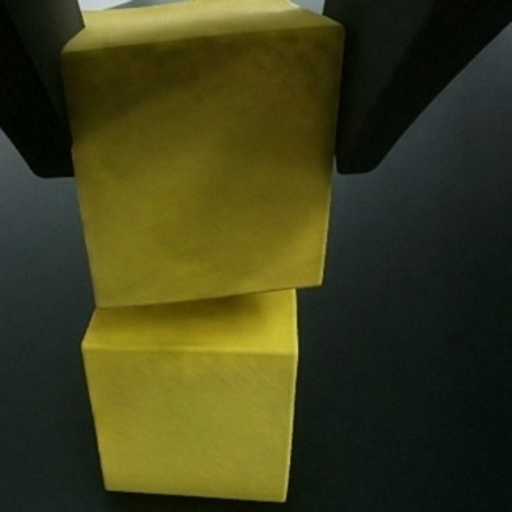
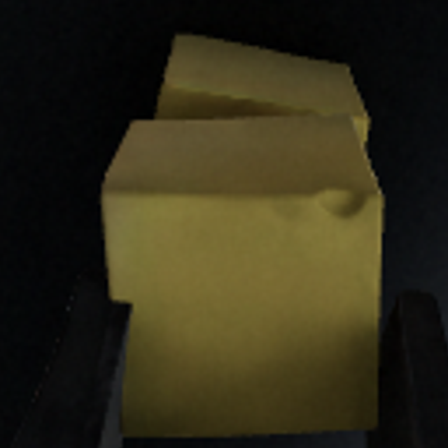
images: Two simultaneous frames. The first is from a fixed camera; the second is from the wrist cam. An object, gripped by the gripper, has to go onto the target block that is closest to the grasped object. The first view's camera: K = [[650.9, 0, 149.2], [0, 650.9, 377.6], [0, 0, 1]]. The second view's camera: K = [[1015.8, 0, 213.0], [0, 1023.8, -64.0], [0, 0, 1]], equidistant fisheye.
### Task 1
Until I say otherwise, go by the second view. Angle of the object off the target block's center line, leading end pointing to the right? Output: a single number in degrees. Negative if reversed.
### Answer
0
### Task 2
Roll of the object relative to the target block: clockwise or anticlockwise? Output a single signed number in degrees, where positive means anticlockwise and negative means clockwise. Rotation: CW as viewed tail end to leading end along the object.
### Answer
14
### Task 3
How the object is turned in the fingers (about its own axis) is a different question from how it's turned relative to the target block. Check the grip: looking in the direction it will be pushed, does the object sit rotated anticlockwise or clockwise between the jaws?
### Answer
It sits rotated anticlockwise between the jaws.
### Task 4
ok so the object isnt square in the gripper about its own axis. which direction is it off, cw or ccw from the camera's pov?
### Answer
ccw
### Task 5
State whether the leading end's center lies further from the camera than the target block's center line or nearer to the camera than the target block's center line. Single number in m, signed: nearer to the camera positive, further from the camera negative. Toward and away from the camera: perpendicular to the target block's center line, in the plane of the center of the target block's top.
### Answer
-0.0003
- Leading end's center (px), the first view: [194, 249]
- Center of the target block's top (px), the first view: [195, 290]
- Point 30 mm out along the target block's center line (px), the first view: [189, 112]
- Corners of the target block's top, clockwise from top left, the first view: [118, 246], [294, 246], [297, 350], [77, 343]
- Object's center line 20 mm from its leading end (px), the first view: [190, 126]
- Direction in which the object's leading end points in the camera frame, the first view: [0.07, 0.80, 0.60]
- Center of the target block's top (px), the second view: [246, 202]
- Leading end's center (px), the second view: [246, 223]
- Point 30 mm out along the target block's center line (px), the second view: [245, 281]
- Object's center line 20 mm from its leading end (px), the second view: [246, 277]
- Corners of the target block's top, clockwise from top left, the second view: [161, 81], [373, 121], [326, 312], [125, 275]
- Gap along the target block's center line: 0.0081 m
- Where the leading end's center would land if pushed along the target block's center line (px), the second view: [247, 204]
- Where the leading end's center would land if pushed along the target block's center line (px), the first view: [196, 291]
